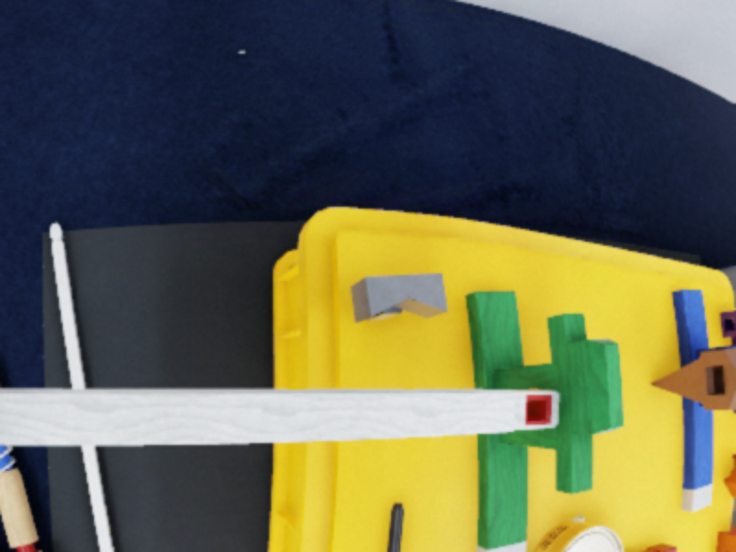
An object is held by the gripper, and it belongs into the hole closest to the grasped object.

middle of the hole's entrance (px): (715, 380)
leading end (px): (549, 408)
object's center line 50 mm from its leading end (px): (482, 410)
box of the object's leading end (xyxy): [539, 391, 560, 425]
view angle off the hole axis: 33 degrees
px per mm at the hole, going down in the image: 1.5
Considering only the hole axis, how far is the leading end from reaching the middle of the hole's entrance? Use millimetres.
Unclear at this size: about 139 to 183 mm. A closer look would settle it.
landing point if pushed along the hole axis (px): (717, 380)
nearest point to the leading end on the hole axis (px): (547, 407)
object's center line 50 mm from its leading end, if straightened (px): (472, 418)
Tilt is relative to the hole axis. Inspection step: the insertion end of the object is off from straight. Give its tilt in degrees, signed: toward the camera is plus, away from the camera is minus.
-10°
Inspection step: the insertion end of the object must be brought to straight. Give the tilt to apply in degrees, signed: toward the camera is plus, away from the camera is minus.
10°
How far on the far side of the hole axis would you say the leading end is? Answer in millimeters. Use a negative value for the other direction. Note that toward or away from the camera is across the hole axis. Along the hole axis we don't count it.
-2
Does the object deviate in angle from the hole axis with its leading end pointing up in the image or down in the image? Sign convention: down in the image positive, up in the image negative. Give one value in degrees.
4
